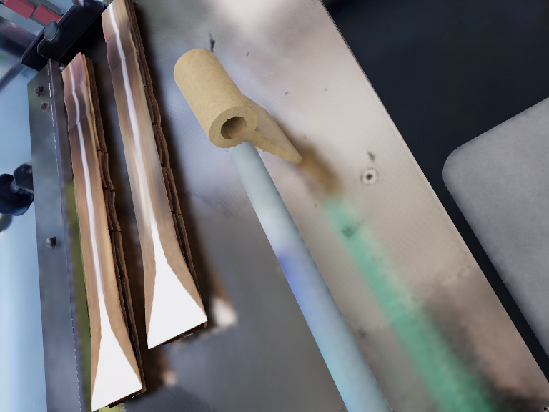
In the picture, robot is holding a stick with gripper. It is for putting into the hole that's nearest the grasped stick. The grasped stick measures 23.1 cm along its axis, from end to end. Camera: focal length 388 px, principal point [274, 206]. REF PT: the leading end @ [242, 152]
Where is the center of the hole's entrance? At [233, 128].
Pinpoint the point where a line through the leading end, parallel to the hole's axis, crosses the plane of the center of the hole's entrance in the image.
[234, 139]
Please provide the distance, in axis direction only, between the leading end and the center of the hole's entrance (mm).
9.0 mm
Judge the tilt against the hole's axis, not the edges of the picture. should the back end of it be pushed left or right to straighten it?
right
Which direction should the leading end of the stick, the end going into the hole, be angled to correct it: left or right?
left
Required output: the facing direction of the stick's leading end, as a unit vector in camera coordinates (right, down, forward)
[-0.39, -0.78, 0.49]
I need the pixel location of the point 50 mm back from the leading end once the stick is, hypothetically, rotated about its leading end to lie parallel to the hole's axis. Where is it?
[294, 234]
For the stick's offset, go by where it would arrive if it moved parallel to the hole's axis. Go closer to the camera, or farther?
Closer.
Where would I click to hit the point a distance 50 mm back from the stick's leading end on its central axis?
[285, 239]
